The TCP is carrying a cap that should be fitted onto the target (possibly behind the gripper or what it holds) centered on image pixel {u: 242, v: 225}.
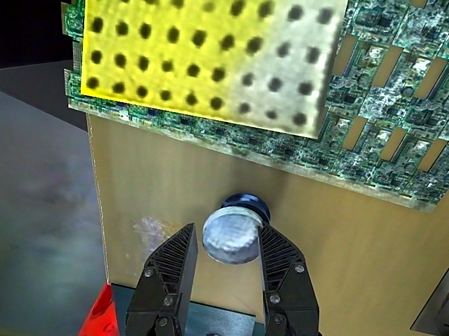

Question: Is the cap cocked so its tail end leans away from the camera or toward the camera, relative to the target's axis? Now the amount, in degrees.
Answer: Toward, 2°
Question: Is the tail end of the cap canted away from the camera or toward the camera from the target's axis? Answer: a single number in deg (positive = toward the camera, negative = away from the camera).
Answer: 2
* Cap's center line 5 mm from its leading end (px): [234, 237]
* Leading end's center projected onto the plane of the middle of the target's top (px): [236, 224]
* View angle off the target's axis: 39°
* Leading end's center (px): [234, 232]
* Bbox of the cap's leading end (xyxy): [203, 206, 266, 256]
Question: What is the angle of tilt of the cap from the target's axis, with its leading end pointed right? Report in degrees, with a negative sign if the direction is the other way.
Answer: -9
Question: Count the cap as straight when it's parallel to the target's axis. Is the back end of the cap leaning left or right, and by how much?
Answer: Right, 9°
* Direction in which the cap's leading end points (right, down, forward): [0.02, -0.44, 0.90]
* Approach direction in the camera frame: [0.19, -0.44, 0.88]
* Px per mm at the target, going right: 1.3
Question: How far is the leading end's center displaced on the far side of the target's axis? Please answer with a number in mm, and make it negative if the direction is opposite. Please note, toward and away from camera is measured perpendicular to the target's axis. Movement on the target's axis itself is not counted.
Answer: 1.0
